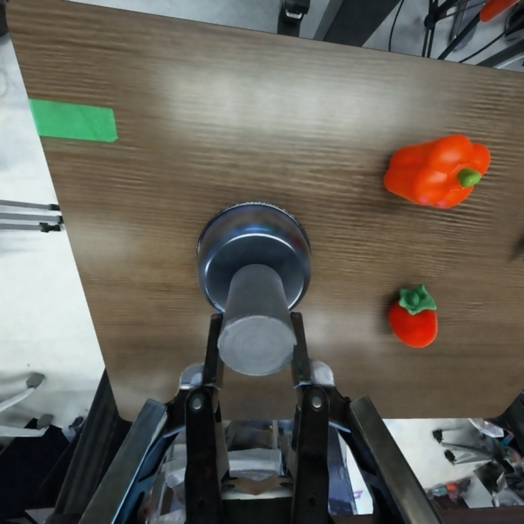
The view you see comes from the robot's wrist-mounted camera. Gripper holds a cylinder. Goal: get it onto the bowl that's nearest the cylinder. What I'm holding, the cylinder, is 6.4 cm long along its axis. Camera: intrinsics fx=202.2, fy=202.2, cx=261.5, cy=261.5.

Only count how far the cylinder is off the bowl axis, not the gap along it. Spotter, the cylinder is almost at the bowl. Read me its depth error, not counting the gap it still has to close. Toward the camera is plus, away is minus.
-3.5 mm
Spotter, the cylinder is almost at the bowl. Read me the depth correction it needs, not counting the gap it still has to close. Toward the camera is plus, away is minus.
+3.5 mm
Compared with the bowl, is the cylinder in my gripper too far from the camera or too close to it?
It's too far from the camera.
